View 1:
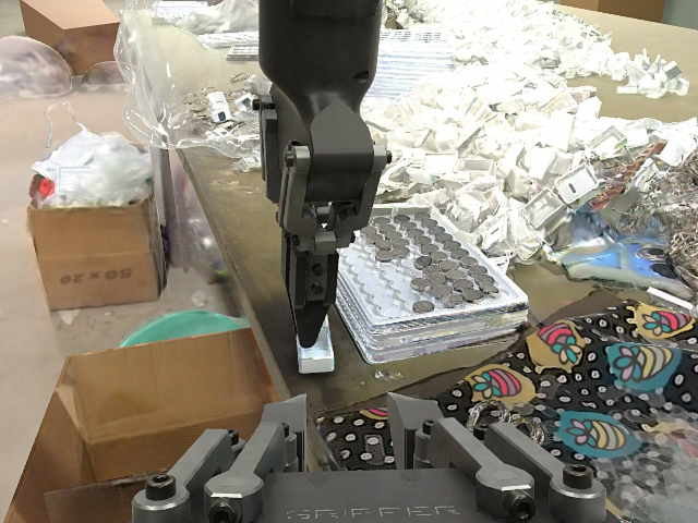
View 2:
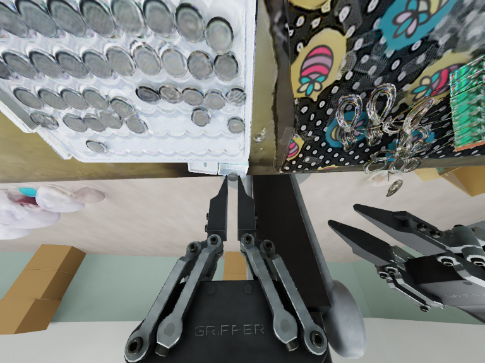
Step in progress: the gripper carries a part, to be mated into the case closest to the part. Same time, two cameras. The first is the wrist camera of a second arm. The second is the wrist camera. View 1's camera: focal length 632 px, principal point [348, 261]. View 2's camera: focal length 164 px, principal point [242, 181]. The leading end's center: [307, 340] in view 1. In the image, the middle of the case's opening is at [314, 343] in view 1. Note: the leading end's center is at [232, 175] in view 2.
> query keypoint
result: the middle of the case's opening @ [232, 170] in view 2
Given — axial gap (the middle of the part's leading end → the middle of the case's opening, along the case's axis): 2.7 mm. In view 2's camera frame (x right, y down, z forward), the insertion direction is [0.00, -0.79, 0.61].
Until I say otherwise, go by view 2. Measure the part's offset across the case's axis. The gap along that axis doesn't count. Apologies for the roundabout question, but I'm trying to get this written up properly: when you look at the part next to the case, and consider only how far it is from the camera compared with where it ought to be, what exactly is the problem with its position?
It's too far from the camera
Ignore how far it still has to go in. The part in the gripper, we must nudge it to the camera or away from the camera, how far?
To the camera, 3.9 mm.
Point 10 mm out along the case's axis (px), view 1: [314, 327]
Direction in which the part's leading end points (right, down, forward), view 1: [-0.08, 0.88, 0.47]
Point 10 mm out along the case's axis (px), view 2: [232, 178]
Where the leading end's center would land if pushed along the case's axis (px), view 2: [233, 173]
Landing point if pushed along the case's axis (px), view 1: [307, 344]
